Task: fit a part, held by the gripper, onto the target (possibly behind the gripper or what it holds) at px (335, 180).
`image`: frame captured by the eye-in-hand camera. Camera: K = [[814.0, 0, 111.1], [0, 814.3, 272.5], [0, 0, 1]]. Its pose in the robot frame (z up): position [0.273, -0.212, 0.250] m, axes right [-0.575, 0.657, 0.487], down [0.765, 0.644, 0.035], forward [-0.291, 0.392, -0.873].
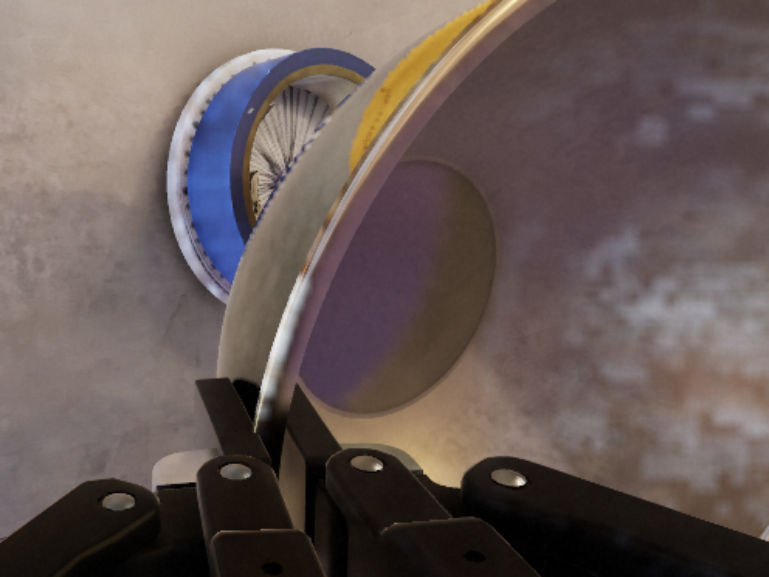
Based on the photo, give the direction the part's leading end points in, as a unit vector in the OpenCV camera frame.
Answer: [-0.40, -0.28, 0.87]
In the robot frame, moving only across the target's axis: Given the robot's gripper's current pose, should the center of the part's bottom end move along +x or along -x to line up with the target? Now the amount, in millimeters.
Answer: 41 mm -x
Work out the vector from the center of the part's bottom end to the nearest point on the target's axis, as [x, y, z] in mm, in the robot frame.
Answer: [-40.7, -9.4, 0.0]
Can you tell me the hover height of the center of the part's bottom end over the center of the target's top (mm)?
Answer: 45
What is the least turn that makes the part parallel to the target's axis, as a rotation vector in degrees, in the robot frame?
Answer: [6, -14, 0]
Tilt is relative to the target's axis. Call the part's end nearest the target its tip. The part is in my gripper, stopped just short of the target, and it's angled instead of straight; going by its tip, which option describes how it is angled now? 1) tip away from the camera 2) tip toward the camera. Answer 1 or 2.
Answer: 1
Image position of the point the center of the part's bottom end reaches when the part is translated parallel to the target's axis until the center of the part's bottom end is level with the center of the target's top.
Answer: (292,283)
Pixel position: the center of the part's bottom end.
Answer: (394,290)
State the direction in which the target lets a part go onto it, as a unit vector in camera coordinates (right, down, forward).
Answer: [-0.49, -0.03, 0.87]
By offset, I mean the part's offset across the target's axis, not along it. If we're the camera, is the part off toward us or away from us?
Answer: toward us
